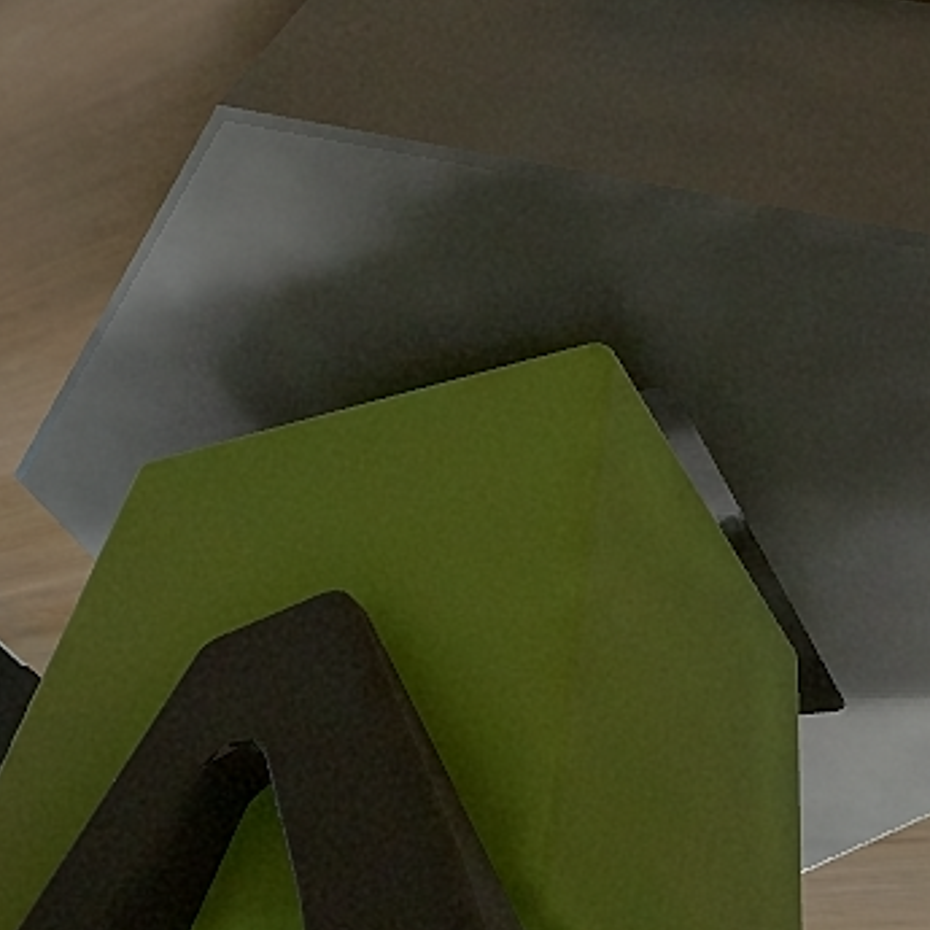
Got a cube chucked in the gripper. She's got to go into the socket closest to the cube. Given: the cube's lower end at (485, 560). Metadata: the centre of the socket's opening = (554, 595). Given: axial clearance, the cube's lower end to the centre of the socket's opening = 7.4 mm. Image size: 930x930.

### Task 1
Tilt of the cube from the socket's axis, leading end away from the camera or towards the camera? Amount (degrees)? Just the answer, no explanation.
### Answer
2° towards
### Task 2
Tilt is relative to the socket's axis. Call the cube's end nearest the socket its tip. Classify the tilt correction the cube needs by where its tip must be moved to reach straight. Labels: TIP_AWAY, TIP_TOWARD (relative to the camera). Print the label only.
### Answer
TIP_AWAY
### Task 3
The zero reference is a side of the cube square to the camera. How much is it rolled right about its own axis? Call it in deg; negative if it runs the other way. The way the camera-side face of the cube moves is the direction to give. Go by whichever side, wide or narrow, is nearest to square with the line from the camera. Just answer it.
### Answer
-35
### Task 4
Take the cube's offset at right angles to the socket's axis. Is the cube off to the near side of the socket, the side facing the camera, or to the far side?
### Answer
near
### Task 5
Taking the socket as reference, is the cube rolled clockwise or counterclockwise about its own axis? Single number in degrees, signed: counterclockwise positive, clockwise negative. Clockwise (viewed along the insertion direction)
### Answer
-1
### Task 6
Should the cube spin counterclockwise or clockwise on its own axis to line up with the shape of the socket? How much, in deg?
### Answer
1° counterclockwise
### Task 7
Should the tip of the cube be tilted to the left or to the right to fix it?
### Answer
The tip should be tilted to the right.
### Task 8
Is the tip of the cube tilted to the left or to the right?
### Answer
The tip is tilted to the left.
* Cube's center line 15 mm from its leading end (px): (463, 674)
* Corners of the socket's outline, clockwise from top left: (246, 475), (671, 384), (849, 710), (470, 745)
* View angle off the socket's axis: 53°
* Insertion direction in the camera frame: [0.20, -0.64, 0.74]
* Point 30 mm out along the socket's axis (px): (490, 812)
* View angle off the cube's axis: 55°
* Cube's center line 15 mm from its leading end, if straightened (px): (447, 668)
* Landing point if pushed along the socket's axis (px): (502, 513)
